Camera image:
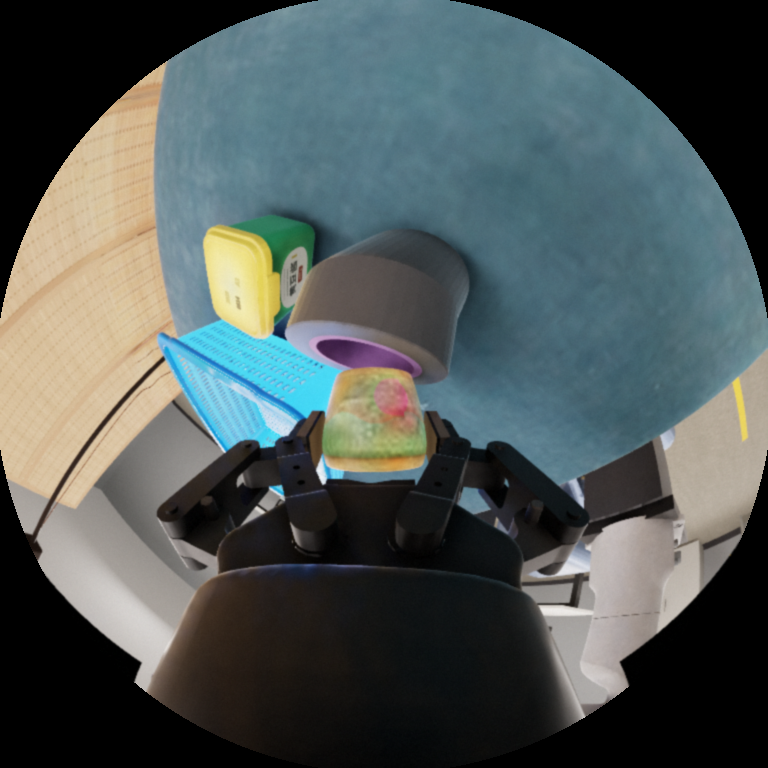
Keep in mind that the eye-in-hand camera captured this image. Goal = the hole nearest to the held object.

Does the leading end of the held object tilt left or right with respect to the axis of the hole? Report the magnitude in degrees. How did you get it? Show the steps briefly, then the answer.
Leading end at [373, 375]
50 mm back along its center line: [374, 460]
If it were straight, that would be at [353, 458]
The difference has a component of 21.2 px right
At about 1.73 px/mm, that's 21.2 / 1.73 = 12.3 mm
Its tail end leans asin(12.3 / 50) = 14° that way, so its leading end points left
=> 14° left
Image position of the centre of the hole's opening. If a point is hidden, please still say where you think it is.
[364, 360]
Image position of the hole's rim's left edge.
[316, 347]
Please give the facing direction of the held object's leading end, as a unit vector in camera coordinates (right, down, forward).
[-0.01, -0.98, 0.18]
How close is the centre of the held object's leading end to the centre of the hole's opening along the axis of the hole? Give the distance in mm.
7.4 mm
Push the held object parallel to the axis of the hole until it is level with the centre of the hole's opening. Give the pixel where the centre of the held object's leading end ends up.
[376, 364]
